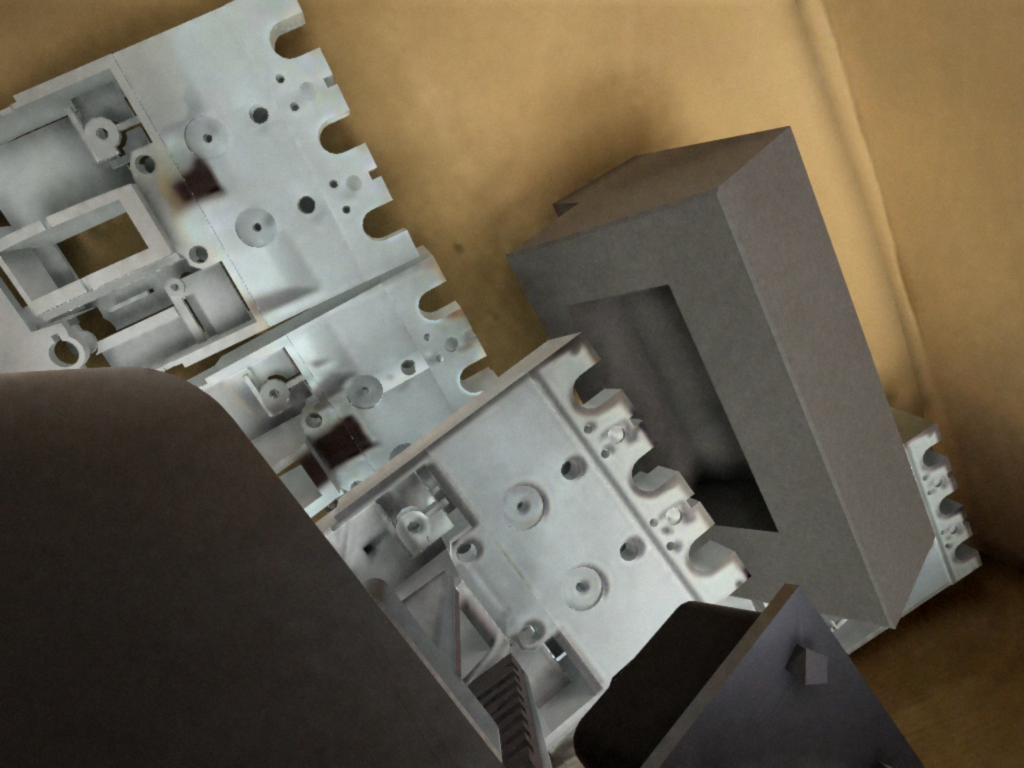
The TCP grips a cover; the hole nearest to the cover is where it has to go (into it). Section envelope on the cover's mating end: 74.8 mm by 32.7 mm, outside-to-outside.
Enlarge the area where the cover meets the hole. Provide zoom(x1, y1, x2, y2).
zoom(340, 150, 860, 670)
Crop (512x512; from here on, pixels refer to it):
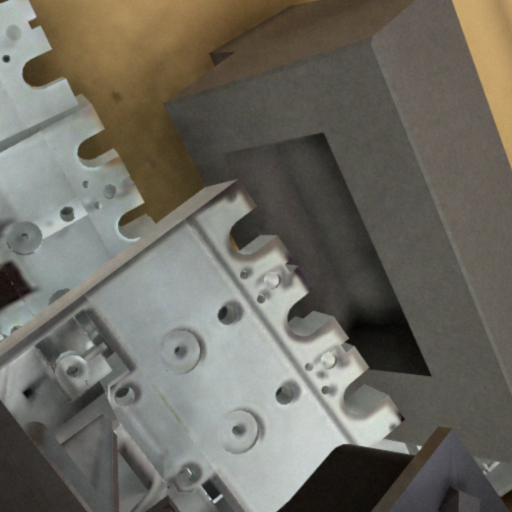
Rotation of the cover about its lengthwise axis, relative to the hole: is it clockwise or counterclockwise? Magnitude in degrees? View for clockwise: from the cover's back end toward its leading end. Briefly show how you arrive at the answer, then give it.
Across its leading end, its midline runs from (220, 183) to (373, 403)
Matched to the hole, that would run from (231, 184) to (357, 393)
So it's rolled about 14° counterclockwise
Answer: Counterclockwise, 14°
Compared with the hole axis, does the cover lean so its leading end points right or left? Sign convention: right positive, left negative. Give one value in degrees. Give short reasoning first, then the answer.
Leading end at (298, 296)
50 mm back along its center line: (151, 412)
If it were straight, that would be at (185, 427)
The difference has a component of 37.0 px left
At about 4.14 px/mm, that's 37.0 / 4.14 = 8.9 mm
Its back end leans asin(8.9 / 50) = 10° that way, so its leading end points right
Answer: 10
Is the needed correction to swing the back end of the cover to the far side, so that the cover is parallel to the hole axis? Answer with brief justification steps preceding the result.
If it were straight, the cover would be seen about 53° from end-on
It's seen about 76° from end-on
Its back end leans 76 - 53 = 23° to the far side, so its leading end points to the near side
Answer: No
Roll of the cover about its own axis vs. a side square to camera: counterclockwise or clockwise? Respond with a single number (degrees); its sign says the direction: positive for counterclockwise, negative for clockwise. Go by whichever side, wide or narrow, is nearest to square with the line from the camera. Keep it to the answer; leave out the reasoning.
-18
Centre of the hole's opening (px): (325, 264)
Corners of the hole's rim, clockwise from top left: (221, 153), (323, 132), (432, 376), (327, 364)
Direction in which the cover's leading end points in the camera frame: [0.79, -0.59, 0.16]
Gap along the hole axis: 15.1 mm
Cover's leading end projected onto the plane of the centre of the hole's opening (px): (326, 263)
